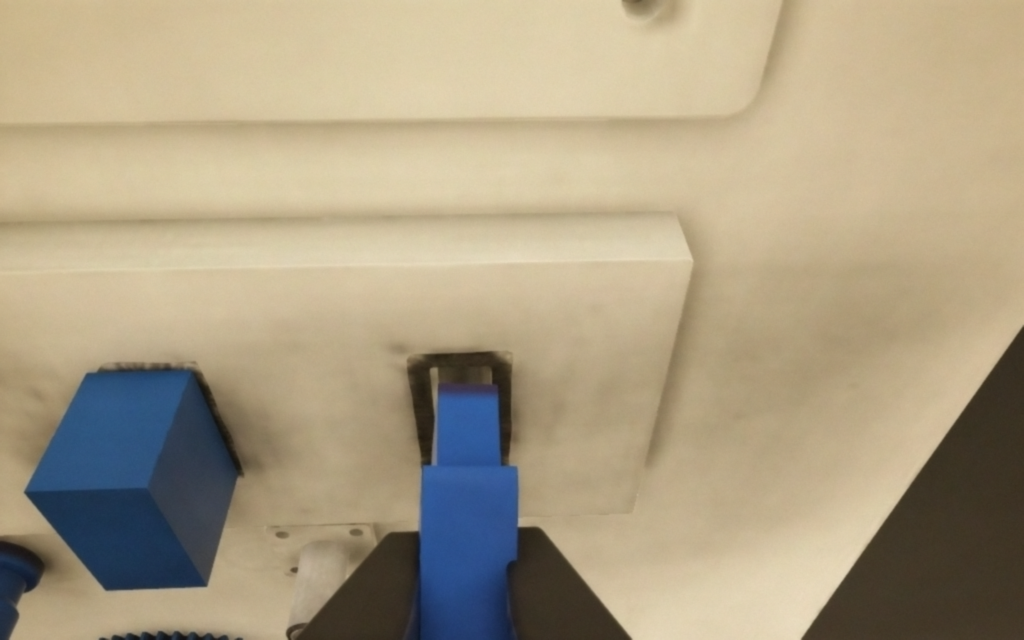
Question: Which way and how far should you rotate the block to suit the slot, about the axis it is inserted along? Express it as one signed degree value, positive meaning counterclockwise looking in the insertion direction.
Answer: +6°

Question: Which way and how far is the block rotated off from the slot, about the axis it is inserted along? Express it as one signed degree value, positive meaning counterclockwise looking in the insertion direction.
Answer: -6°

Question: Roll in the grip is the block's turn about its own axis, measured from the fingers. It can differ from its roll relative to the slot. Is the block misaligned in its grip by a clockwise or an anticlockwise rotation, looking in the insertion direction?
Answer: Clockwise

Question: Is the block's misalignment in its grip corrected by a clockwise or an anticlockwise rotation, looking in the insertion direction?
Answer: Anticlockwise

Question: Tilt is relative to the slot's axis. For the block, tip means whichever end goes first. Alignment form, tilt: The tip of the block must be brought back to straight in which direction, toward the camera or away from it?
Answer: The tip must be brought back 12° away from the camera.

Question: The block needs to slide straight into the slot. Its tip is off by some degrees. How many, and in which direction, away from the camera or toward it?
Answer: 12 degrees, toward the camera.

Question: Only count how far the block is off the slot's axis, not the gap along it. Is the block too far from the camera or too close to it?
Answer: Too close to the camera, by 4.7 mm.

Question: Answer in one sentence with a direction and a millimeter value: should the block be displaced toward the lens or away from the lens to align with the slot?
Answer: It should be displaced 4.7 mm away from the lens.

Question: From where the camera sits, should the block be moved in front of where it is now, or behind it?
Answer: behind
